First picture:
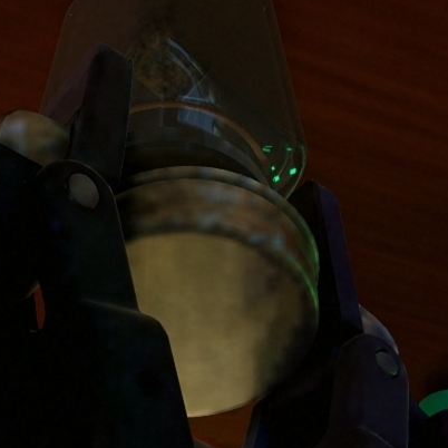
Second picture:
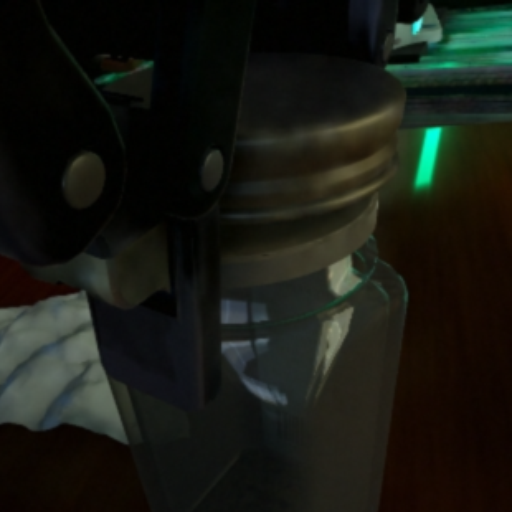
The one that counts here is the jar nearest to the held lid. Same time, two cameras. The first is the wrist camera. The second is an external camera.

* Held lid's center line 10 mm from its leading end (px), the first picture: (184, 322)
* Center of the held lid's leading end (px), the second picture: (245, 160)
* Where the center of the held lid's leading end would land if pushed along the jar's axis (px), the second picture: (247, 188)
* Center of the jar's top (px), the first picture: (161, 251)
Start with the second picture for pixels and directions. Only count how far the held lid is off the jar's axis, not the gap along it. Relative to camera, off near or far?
Far
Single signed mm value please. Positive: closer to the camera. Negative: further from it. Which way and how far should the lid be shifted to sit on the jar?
3.8
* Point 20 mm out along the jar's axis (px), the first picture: (165, 335)
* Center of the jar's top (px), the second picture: (241, 198)
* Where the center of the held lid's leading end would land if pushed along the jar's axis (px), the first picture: (183, 258)
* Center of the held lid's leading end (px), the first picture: (184, 276)
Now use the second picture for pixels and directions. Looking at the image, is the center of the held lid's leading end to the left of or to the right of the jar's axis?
Right
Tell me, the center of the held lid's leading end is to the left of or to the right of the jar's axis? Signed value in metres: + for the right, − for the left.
+0.0012
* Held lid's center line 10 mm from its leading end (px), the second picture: (244, 98)
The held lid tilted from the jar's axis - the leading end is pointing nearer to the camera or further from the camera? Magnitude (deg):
Further, 2 degrees
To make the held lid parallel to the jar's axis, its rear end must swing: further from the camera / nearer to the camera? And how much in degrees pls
Further, 2 degrees
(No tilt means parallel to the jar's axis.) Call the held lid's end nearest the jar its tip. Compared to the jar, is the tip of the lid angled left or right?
Left.
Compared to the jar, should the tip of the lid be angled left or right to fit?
Right.
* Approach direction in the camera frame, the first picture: [-0.03, -0.56, 0.83]
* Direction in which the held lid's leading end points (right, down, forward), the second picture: [0.06, 0.78, 0.62]
